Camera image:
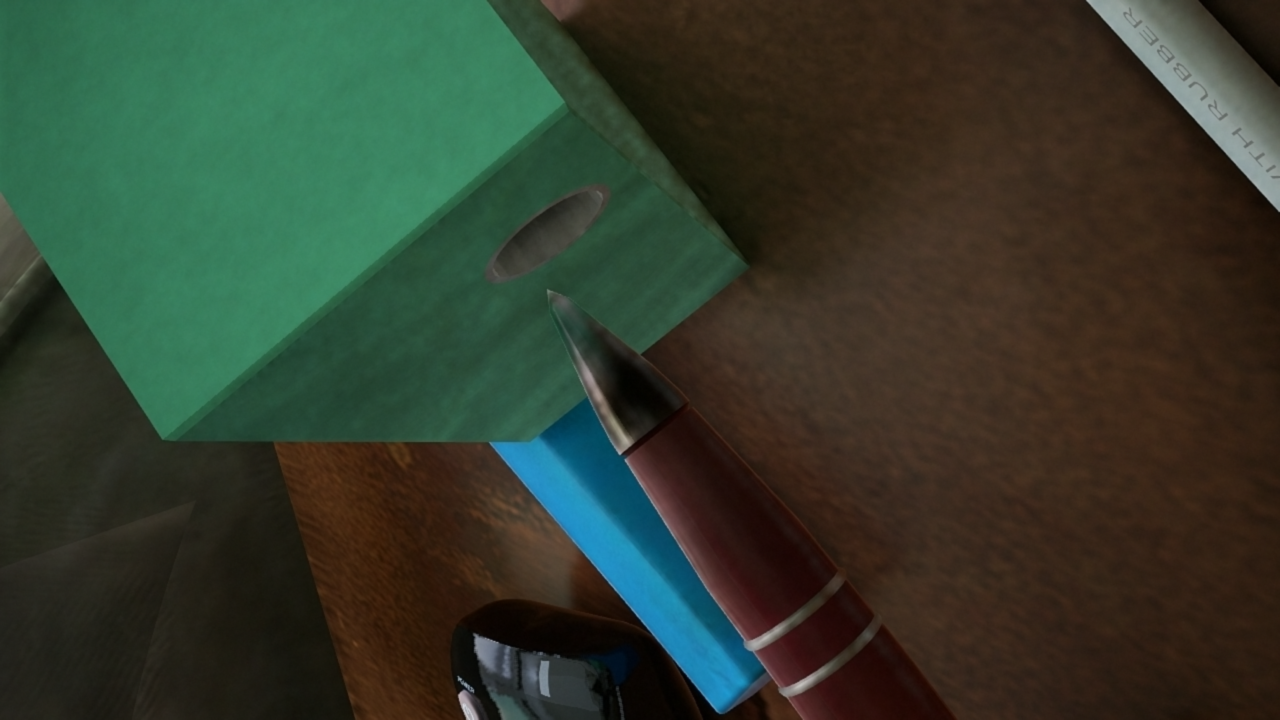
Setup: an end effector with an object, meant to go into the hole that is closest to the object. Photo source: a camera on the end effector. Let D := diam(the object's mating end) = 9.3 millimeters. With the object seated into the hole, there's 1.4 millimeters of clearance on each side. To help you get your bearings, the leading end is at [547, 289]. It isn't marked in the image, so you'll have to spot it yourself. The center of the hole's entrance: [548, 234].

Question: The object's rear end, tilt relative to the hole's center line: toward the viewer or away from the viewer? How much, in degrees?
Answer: Away, 7 degrees
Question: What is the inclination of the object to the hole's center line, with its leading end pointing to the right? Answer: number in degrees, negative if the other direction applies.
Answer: -1
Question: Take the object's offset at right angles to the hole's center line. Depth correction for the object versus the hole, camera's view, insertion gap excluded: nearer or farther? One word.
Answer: nearer
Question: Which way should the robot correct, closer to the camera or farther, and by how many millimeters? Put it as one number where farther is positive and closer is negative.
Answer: -5 mm
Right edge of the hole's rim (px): [602, 194]
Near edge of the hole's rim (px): [536, 216]
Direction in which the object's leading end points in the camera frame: [-0.61, -0.79, 0.07]
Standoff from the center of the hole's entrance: 3 mm
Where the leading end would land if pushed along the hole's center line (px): [530, 266]
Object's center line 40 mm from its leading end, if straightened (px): [809, 643]
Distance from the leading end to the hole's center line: 6 mm
